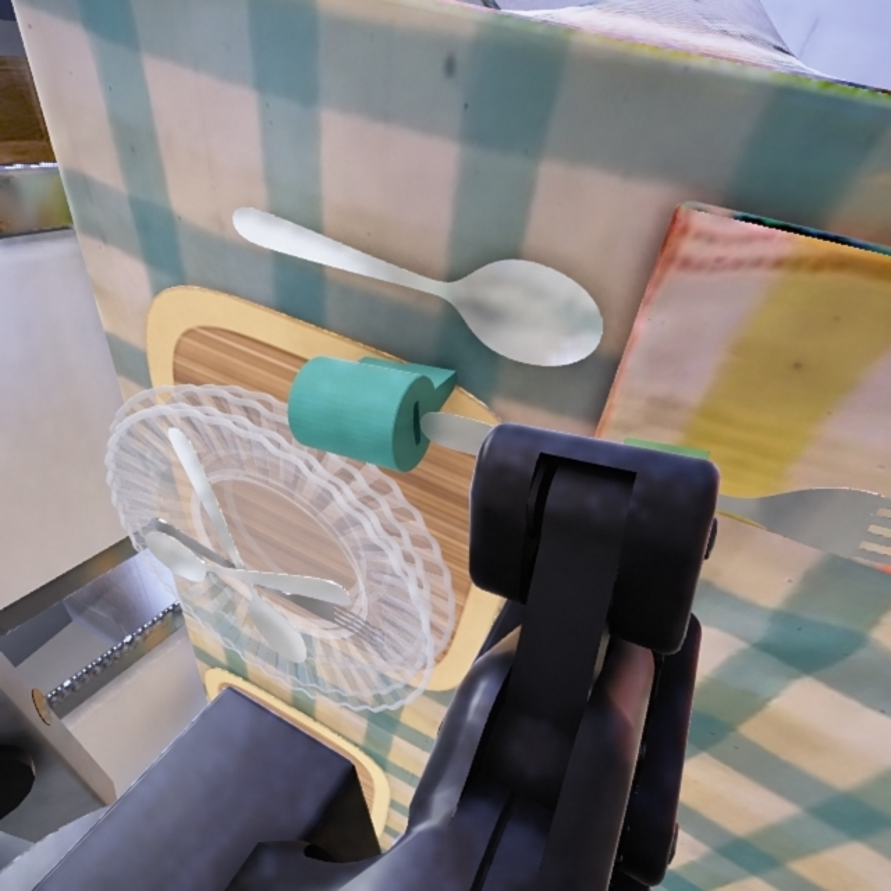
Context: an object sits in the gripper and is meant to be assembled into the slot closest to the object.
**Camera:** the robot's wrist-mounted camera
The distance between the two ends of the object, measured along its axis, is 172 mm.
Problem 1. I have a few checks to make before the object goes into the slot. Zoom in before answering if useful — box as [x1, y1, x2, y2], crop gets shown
[390, 350, 530, 490]
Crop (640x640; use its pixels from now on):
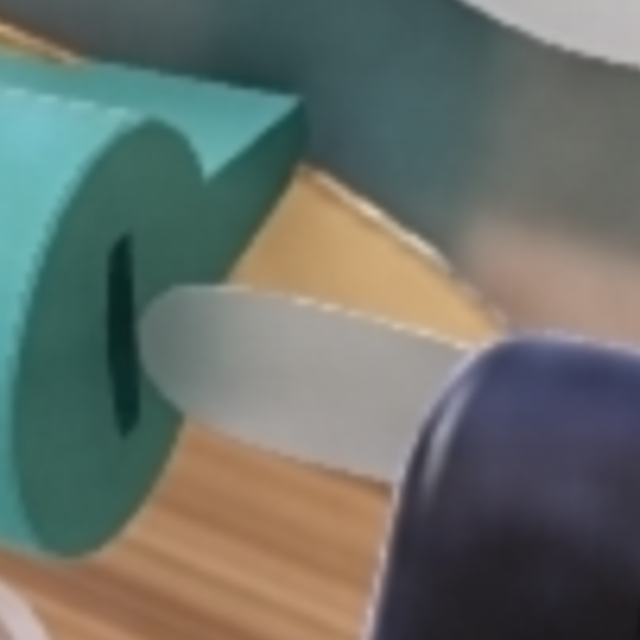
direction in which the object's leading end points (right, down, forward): [-0.87, -0.21, 0.44]
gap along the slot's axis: 3 mm

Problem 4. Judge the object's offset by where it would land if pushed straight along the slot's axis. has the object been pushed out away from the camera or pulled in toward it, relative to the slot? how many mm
pulled in toward the camera, 3 mm

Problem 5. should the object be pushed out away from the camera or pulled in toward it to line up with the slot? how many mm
pushed out away from the camera, 3 mm
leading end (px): [140, 344]
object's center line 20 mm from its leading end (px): [353, 392]

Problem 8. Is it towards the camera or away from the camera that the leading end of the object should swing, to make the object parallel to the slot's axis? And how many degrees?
towards, 6 degrees

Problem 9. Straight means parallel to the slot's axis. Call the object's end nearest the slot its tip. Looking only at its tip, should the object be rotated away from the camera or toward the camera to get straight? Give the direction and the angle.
Toward the camera, 6°
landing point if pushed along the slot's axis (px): [108, 336]
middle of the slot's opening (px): [121, 342]
